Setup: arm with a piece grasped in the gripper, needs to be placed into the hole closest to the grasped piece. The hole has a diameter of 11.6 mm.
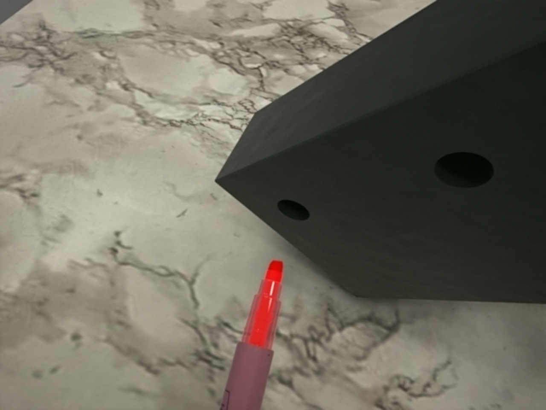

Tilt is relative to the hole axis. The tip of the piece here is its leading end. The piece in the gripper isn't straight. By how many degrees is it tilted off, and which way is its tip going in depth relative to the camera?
7°, tip toward the camera

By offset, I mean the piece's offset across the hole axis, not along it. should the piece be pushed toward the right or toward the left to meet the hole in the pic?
toward the left

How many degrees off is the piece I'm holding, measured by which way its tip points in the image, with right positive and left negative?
-9°

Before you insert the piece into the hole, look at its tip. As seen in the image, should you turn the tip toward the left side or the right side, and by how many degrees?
The right side, 9 degrees

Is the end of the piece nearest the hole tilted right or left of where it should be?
left
